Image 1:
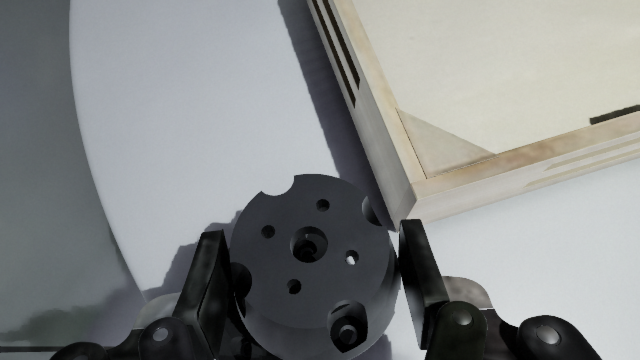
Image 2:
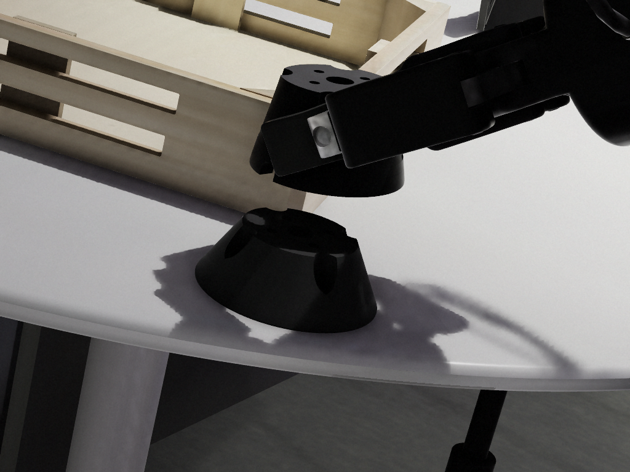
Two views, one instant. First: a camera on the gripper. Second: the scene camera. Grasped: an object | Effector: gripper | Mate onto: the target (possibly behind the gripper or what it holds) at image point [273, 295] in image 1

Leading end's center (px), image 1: (316, 275)
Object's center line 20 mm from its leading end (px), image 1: (313, 260)
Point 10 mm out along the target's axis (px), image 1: (269, 293)
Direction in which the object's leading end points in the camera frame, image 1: [0.05, 0.46, 0.89]
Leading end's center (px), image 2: (327, 170)
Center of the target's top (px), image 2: (300, 231)
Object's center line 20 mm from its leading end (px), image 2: (333, 122)
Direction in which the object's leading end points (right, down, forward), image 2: [-0.13, 0.93, 0.34]
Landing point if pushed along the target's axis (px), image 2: (315, 217)
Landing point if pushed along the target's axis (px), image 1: (318, 283)
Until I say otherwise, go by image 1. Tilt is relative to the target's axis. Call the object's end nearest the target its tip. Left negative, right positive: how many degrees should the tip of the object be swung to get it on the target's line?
-2°
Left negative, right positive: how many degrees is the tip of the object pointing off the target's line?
2°
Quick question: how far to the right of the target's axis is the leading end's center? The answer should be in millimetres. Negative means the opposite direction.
19.1
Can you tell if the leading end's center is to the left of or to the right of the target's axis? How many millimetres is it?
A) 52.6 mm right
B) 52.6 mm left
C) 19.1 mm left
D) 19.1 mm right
D
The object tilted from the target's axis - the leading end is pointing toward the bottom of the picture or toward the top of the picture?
Down
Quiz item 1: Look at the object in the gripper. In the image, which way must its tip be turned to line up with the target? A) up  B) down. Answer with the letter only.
A
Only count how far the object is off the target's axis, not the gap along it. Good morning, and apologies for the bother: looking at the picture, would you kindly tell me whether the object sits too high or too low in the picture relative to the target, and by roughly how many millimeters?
Too high, by 5.1 mm
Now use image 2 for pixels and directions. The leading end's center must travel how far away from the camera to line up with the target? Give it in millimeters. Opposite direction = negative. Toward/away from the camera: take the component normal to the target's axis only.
-19.3
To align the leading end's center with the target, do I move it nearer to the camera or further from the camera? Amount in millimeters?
19.3 mm nearer
